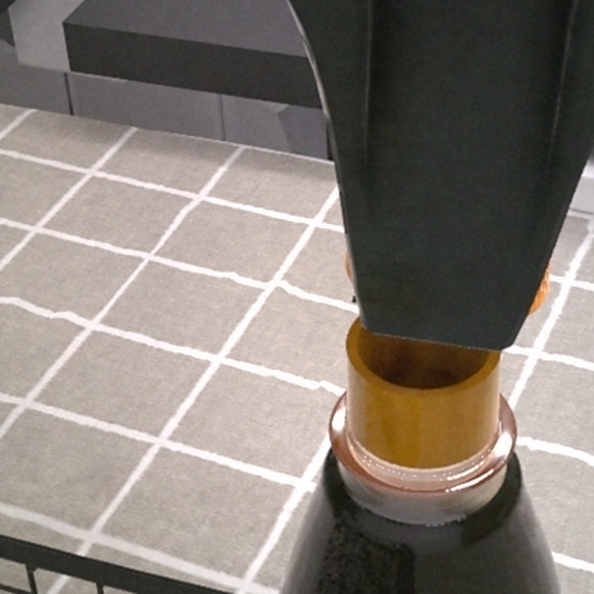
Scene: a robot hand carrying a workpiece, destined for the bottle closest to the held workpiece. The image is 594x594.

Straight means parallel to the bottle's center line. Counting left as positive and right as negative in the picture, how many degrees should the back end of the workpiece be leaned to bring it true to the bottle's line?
6.1°

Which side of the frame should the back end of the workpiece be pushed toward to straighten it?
Left

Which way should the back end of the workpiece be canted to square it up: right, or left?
It should be canted left.

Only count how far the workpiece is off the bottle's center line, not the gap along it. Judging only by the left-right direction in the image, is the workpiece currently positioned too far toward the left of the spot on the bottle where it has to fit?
No

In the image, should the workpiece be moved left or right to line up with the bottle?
Left

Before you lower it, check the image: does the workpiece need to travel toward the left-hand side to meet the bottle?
Yes

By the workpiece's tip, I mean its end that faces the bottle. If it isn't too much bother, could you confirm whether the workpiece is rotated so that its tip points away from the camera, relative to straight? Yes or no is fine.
No

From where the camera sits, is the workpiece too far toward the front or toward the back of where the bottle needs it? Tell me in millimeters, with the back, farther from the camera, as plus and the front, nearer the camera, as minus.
+1.3 mm

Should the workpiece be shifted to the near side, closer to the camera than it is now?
Yes

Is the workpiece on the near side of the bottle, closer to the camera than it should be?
No
